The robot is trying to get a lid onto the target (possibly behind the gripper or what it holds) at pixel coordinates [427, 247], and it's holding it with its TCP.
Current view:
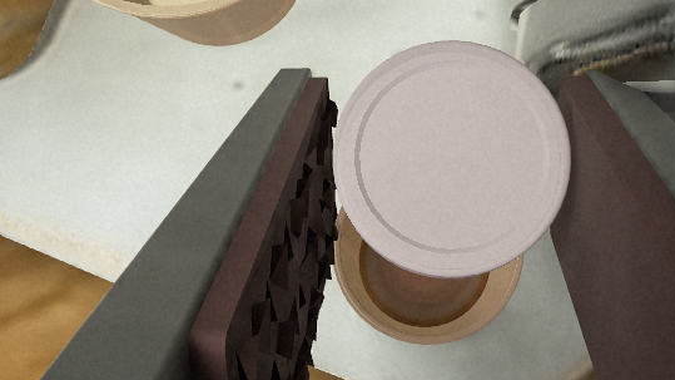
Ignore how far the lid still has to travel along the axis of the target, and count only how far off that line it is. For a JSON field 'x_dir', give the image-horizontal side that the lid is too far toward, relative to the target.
right

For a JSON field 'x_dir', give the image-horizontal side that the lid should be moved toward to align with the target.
left

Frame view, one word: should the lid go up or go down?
down

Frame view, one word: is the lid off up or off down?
up

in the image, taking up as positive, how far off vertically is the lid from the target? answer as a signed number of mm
+8.2 mm
